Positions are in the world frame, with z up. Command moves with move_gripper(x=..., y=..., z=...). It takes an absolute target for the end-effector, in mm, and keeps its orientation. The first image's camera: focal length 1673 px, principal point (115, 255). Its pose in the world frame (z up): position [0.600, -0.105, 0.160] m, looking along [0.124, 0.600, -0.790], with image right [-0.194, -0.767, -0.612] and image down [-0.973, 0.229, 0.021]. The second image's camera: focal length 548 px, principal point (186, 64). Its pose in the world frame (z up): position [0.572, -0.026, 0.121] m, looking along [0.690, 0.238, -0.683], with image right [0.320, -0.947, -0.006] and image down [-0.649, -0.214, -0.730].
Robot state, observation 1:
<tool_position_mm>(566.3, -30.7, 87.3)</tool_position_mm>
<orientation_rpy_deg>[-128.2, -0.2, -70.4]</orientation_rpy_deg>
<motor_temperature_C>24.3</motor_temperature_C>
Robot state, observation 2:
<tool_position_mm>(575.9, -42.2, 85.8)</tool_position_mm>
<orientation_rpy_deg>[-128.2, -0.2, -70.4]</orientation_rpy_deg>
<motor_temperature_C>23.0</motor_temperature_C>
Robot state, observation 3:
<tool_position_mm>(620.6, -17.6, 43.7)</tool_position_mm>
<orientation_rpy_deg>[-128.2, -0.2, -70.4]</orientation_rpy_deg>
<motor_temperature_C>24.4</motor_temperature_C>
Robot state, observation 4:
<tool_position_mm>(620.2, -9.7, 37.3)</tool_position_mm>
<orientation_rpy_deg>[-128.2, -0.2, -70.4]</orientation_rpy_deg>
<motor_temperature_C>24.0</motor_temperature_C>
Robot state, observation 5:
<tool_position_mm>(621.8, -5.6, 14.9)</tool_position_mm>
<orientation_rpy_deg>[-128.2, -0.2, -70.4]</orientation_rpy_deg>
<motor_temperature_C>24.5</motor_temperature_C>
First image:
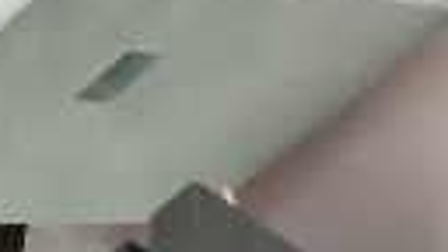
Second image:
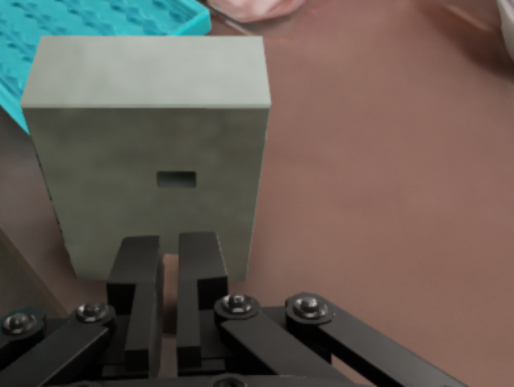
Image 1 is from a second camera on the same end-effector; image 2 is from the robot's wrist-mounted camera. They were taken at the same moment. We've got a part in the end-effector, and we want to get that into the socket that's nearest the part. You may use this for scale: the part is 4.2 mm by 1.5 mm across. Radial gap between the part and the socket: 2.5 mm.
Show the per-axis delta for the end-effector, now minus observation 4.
(1.6, 4.1, -22.4)
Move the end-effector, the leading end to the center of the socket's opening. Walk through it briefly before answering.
Now at (621.8, -5.6, 14.9)
Move by (14.6, 4.2, 7.3)
x: 621.8 + 14.6 = 636.4
y: -5.6 + 4.2 = -1.4
z: 14.9 + 7.3 = 22.2
So: move_gripper(x=636.4, y=-1.4, z=22.2)
